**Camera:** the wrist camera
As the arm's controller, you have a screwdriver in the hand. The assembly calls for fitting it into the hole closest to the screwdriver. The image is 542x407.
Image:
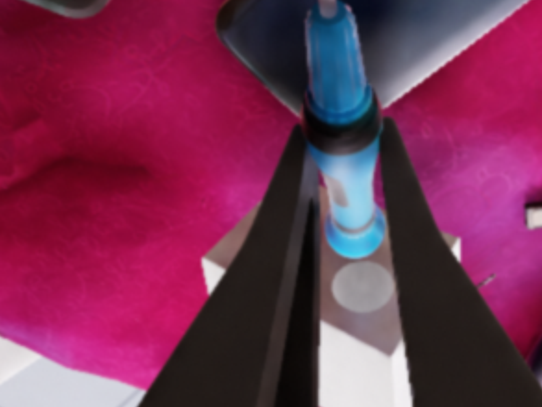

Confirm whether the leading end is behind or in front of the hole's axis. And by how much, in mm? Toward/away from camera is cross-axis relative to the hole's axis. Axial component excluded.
2.0 mm behind
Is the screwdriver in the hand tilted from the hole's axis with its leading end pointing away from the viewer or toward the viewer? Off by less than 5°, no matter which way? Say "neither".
away
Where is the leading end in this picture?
[354, 226]
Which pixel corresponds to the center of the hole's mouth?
[362, 285]
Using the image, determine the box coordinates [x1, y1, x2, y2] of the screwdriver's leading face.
[324, 196, 385, 259]
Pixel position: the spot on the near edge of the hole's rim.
[365, 312]
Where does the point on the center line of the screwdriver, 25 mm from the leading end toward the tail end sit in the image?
[350, 191]
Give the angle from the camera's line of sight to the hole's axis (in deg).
42
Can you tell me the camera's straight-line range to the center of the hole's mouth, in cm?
19.3 cm
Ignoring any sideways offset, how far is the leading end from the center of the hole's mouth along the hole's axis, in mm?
20.6 mm
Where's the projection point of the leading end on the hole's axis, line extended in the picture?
[358, 231]
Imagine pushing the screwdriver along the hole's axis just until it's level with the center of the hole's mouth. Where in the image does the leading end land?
[359, 280]
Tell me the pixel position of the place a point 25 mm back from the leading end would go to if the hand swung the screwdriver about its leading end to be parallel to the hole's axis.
[349, 155]
